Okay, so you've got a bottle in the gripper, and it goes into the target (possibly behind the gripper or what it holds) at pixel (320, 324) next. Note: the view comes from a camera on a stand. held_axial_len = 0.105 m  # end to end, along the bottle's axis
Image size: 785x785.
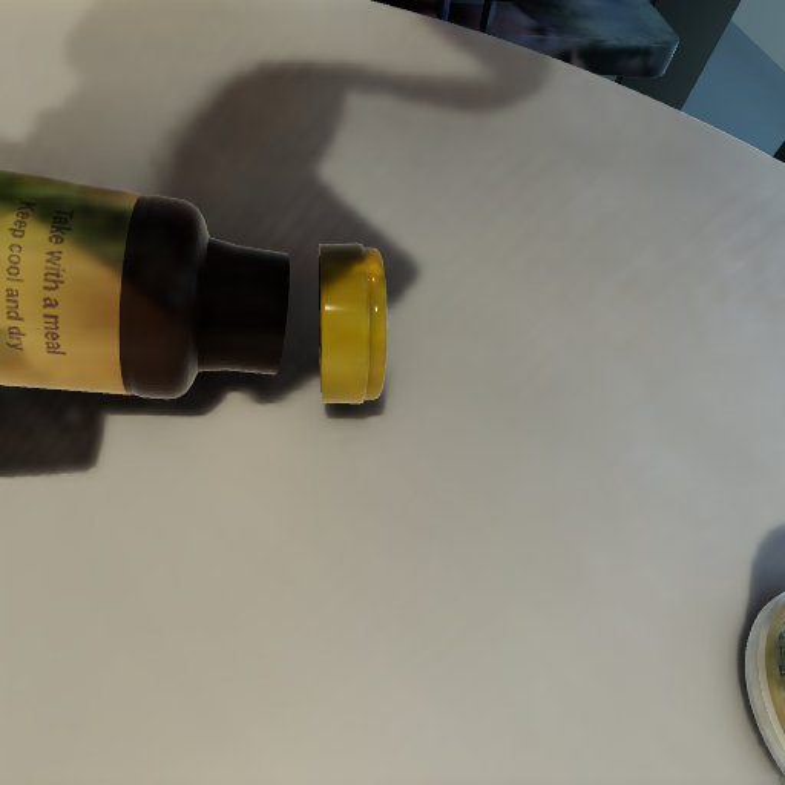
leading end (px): [280, 314]
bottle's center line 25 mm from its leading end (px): [180, 302]
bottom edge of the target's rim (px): [321, 394]
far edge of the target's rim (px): [319, 324]
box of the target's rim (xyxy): [318, 253, 321, 394]
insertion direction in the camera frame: [0.99, -0.02, 0.14]
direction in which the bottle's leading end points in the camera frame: [0.95, 0.08, 0.30]
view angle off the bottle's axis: 85°
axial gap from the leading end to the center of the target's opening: 10.3 mm
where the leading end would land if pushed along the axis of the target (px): [319, 314]
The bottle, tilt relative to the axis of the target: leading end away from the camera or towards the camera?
away
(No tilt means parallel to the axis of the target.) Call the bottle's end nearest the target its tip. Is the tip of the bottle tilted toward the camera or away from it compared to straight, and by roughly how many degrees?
Away from the camera, 9°
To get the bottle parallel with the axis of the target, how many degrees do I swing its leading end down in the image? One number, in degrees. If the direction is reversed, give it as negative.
-7
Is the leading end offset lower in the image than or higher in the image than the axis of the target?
higher
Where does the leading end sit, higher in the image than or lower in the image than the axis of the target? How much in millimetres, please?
2.6 mm higher
